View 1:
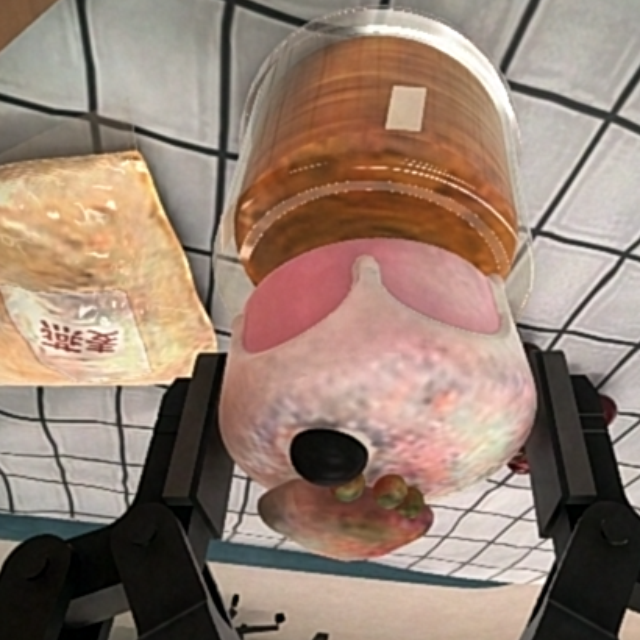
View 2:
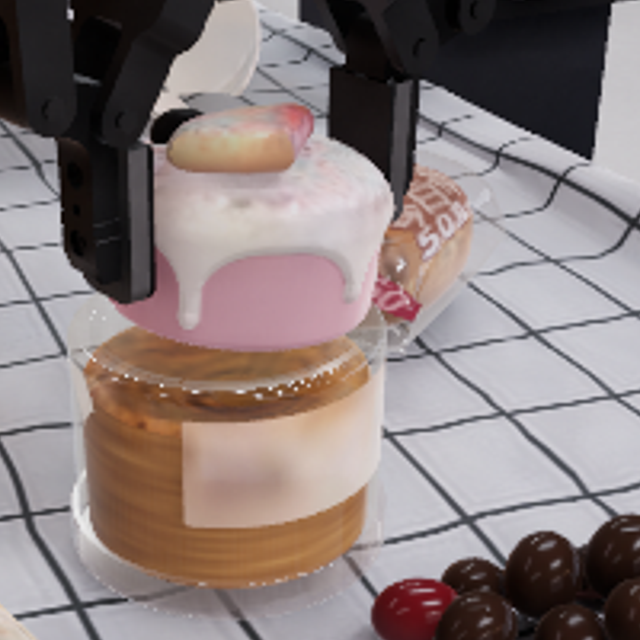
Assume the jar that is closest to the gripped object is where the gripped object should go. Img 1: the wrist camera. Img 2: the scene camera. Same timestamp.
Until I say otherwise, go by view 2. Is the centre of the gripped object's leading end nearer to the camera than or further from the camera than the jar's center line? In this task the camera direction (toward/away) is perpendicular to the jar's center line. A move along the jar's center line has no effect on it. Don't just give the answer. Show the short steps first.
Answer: View 2: leading end at (237, 301), jar at (224, 320)
View 1: leading end at (376, 325), jar at (373, 294)
Let g be the gap along the axis, d the offset away from view 2's camera, and s the offset to the right in view 2
s ≈ 3.4 mm
In view 2 it looks 4.5 mm out along the axis: 0.9 g + 0.44 d = 4.5
In view 1 it looks 7.7 mm out along the axis: 0.73 g - 0.56 d + 0.38 s = 7.7
Solving: g = 6.5 mm, d = -3.0 mm
Final answer: Nearer

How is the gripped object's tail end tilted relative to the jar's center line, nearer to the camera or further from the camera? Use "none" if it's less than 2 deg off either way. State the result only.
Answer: Further

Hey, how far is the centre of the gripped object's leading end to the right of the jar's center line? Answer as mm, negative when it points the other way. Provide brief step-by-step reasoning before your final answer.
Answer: Leading end at (237, 301), jar at (224, 320)
Gap along the axis ≈ 6.5 mm
Pushed straight on, it lands at (237, 324)
Its miss has a component of 13.3 px to the right
Scale that way ≈ 3.95 px/mm
Offset = 13.3 / 3.95 = 3.4 mm
Final answer: 3.4

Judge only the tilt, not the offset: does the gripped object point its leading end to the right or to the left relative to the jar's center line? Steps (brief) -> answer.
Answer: Leading end at (237, 301)
50 mm back along its center line: (255, 104)
If it were straight, that would be at (235, 107)
The difference has a component of 19.3 px to the right
At about 4.3 px/mm, that's 19.3 / 4.3 = 4.5 mm
Its tail end leans asin(4.5 / 50) = 5° that way, so its leading end points to the left
Final answer: Left
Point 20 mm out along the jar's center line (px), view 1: (370, 357)
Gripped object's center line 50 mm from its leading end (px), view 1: (393, 513)
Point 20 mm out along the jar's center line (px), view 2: (223, 247)
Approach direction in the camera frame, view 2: [0.07, 0.86, 0.51]
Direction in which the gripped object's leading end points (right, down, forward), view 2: [-0.02, 0.88, 0.48]
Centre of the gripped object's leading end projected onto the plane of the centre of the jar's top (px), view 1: (377, 306)
